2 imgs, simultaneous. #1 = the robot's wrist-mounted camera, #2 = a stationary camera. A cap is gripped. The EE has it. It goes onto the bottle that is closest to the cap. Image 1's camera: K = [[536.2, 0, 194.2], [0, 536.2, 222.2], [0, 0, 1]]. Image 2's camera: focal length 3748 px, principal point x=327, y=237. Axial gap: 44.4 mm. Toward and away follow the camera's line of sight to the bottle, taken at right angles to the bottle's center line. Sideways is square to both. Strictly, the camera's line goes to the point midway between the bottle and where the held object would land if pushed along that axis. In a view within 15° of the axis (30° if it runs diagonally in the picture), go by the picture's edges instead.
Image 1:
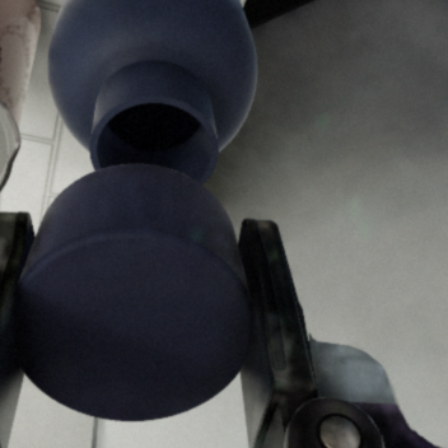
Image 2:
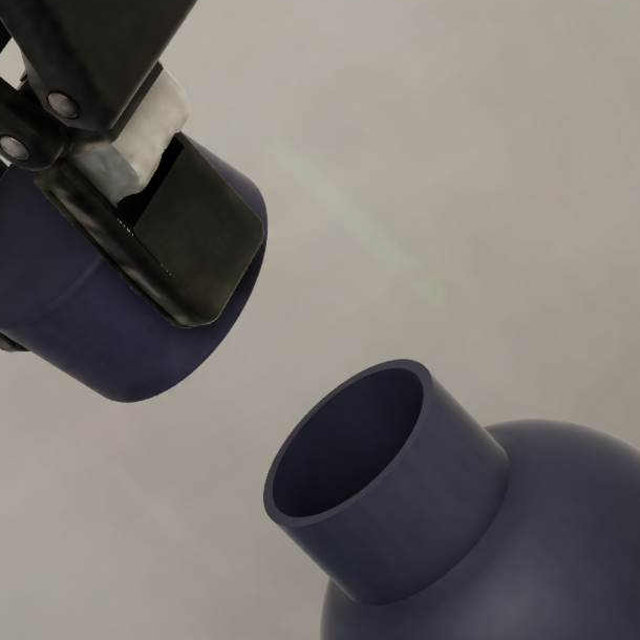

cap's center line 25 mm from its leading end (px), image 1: x=133, y=329
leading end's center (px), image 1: x=138, y=252
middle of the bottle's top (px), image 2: x=347, y=441
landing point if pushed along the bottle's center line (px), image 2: x=349, y=462
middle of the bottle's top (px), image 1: x=154, y=154
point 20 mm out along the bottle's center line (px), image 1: x=155, y=199
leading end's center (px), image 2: x=178, y=288
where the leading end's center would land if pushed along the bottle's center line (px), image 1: x=140, y=138
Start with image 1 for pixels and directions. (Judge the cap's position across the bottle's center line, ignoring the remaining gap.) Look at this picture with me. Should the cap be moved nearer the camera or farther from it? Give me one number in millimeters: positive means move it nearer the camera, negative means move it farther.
-5.0 mm
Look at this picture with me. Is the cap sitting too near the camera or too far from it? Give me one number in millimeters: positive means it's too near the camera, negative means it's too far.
+5.0 mm
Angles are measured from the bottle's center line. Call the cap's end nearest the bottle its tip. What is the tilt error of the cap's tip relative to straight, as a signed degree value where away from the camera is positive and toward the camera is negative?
+12.9°
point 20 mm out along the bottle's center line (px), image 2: x=272, y=364
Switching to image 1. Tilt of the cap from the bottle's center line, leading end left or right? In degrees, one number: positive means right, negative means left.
0.8
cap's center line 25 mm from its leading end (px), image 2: x=64, y=214
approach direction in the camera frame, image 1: [-0.06, -0.67, 0.74]
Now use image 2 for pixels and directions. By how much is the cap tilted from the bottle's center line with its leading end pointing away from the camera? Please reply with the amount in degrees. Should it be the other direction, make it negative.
7.6
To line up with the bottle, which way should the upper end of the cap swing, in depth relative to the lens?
Away from the lens
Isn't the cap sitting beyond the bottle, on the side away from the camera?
No
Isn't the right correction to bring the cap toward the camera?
No
